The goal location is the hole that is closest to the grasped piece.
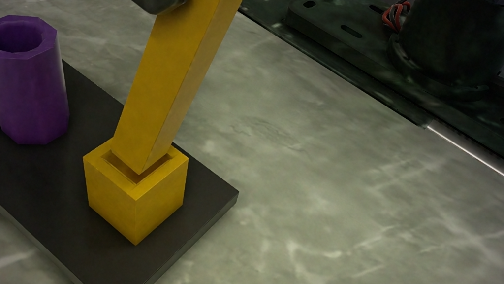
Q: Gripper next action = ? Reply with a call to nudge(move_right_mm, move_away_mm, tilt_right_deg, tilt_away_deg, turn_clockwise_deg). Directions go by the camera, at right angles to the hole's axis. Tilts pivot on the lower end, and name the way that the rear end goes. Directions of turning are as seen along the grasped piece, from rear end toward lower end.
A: nudge(0.1, 2.2, -15, 0, 5)
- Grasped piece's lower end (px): (136, 155)
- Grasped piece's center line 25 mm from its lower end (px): (158, 105)
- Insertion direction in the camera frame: [-0.19, 0.66, 0.73]
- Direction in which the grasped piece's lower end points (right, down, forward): [-0.43, 0.63, 0.65]
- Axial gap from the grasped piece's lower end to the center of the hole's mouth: 4.0 mm
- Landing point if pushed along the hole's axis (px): (136, 162)
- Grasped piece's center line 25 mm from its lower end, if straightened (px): (137, 102)
